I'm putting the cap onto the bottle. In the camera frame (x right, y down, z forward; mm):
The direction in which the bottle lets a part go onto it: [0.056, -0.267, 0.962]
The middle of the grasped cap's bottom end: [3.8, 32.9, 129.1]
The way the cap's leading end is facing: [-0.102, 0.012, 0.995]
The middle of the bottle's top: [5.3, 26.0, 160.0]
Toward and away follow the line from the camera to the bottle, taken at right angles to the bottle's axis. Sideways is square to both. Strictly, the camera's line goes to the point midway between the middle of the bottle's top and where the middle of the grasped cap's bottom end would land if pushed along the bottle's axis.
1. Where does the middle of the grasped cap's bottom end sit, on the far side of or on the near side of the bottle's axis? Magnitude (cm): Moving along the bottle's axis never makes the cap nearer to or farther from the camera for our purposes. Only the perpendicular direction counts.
near side, 0.16 cm
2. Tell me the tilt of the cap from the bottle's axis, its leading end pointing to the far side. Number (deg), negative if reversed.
17
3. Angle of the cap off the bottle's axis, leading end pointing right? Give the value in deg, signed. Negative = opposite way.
-8
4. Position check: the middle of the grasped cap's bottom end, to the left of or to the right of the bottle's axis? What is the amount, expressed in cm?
right, 0.02 cm
